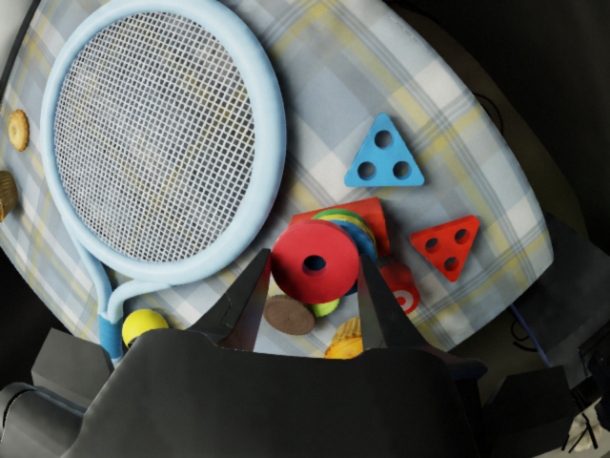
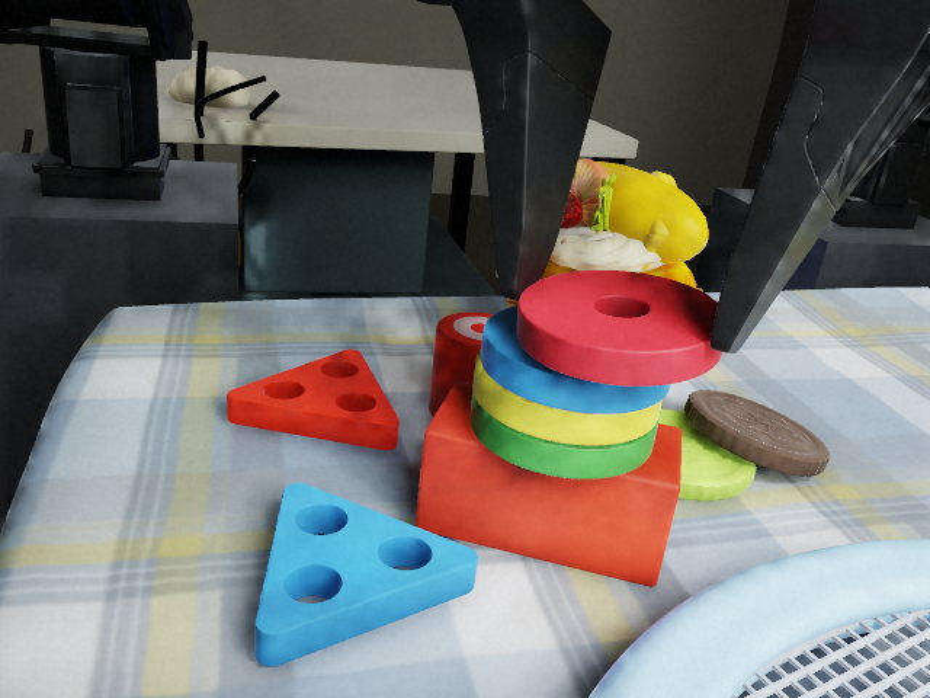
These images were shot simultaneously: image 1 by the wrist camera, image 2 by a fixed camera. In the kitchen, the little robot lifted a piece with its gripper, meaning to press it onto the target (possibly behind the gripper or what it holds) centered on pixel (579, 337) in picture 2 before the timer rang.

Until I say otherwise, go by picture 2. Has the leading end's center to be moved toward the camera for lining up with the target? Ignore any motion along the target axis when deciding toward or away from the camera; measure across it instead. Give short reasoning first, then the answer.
Picture 2: leading end at (617, 339), target at (579, 337)
Picture 1: leading end at (315, 259), target at (334, 263)
Let g be the gap along the axis, d the offset away from picture 2's camera, and s the offset to the right in picture 2
s ≈ 8.3 mm
In picture 2 it looks 1.1 mm out along the axis: 0.93 g + 0.37 d - 0.01 s = 1.1
In picture 1 it looks -1.2 mm out along the axis: 0.5 g + 0.82 d + 0.28 s = -1.2
Solving: g = 3.9 mm, d = -6.7 mm
Answer: no
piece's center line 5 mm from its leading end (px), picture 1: (314, 264)
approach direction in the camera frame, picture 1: [0.12, -0.39, 0.91]
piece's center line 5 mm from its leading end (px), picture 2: (620, 318)
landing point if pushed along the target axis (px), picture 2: (614, 355)
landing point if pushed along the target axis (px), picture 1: (315, 256)
